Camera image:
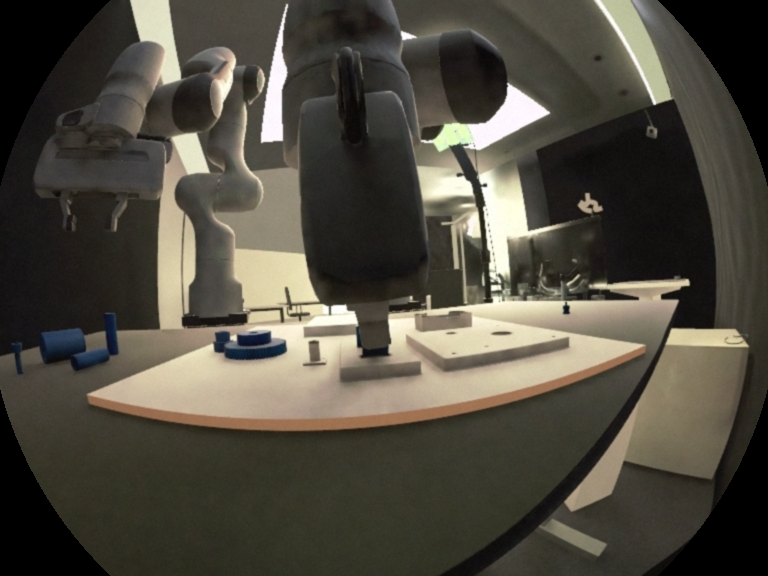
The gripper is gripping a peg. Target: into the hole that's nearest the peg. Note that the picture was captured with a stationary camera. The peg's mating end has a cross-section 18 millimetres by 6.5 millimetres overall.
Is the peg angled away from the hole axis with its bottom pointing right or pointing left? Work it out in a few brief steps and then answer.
Bottom at [375, 353]
10 mm back along its center line: [375, 340]
If it were straight, that would be at [374, 339]
The difference has a component of 1.0 px right
At about 1.47 px/mm, that's 1.0 / 1.47 = 0.7 mm
Its back end leans asin(0.7 / 10) = 4° that way, so its bottom points left
Answer: left

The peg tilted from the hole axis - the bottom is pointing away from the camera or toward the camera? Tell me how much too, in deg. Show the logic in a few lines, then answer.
If it were straight, the peg would be seen about 77° from end-on
It's seen about 66° from end-on
Its back end leans 77 - 66 = 11° toward the camera, so its bottom points away from the camera
Answer: 11 degrees away
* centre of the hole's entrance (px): [375, 355]
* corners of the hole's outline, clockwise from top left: [360, 355], [388, 353], [390, 355], [361, 358]
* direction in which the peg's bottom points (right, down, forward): [-0.03, 0.98, 0.17]
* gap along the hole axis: 1.2 mm
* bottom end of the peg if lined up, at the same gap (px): [375, 353]
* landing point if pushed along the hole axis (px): [375, 355]
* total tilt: 12 degrees
